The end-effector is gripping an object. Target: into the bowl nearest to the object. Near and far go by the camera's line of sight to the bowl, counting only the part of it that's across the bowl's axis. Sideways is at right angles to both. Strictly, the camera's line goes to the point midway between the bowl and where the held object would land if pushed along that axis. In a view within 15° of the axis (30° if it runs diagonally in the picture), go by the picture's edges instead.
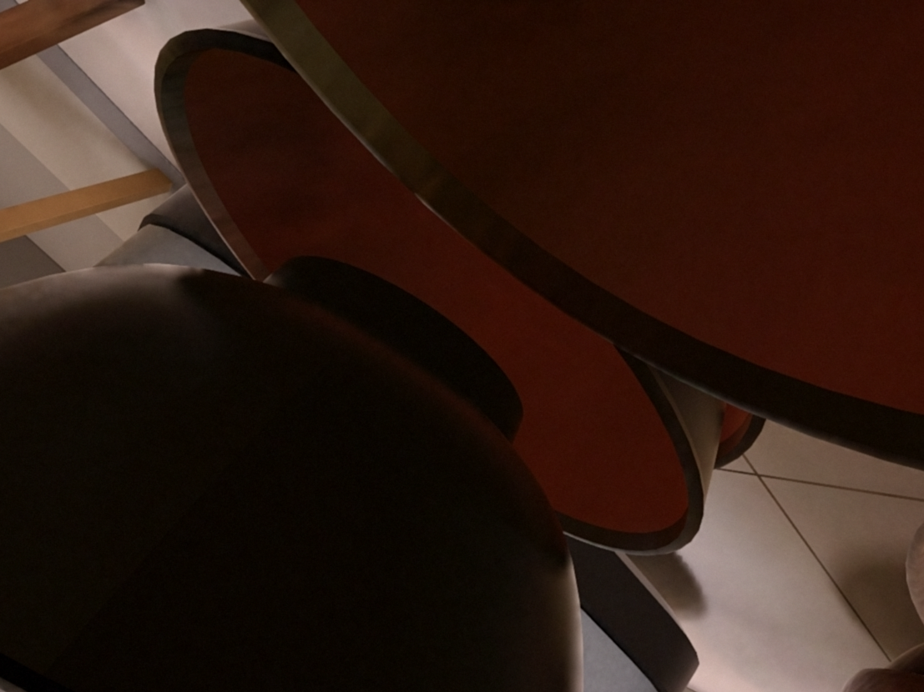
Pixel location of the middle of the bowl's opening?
(416, 349)
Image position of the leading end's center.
(401, 353)
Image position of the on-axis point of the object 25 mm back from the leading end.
(323, 470)
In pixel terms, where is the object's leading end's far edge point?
(373, 384)
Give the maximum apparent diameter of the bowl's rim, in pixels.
685
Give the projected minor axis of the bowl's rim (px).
221
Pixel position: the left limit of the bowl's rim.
(170, 118)
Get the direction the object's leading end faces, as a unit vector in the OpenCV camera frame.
[0.45, -0.81, 0.38]
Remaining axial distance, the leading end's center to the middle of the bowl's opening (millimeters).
4 mm
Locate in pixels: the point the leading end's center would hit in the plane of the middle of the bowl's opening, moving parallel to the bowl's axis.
(417, 336)
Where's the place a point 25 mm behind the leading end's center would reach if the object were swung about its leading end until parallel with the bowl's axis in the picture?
(301, 456)
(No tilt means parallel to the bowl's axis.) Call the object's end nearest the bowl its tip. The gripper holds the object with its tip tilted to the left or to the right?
The tip is tilted to the left.
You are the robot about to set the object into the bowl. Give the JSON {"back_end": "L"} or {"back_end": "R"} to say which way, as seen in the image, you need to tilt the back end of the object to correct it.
{"back_end": "L"}
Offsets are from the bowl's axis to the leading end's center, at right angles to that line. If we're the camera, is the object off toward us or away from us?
toward us
